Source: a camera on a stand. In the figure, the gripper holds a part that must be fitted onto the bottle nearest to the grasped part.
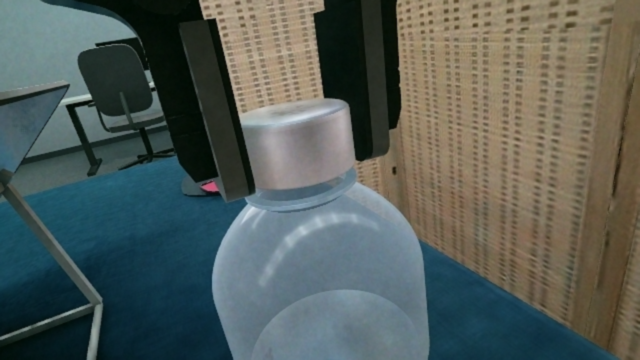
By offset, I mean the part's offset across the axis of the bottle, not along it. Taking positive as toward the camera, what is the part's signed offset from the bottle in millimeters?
+2 mm
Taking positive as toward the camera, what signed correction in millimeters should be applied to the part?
-2 mm
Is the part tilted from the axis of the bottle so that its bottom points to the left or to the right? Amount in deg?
Left, 1°
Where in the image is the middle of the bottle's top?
(300, 180)
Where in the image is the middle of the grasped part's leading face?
(298, 166)
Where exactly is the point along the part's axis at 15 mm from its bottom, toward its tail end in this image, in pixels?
(288, 110)
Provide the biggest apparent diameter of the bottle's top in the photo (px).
115 px
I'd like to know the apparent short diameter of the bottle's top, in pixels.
41 px
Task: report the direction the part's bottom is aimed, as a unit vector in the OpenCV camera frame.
[0.15, 0.92, 0.36]
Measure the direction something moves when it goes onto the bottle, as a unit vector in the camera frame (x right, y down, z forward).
[0.17, 0.92, 0.36]
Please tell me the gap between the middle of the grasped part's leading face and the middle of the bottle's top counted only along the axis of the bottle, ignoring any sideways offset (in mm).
5 mm
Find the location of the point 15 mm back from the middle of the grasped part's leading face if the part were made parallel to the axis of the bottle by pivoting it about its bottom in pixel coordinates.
(287, 110)
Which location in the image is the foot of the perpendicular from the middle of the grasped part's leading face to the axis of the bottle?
(296, 164)
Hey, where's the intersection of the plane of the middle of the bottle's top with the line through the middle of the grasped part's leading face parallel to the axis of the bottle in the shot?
(301, 182)
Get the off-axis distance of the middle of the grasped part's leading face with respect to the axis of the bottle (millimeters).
2 mm
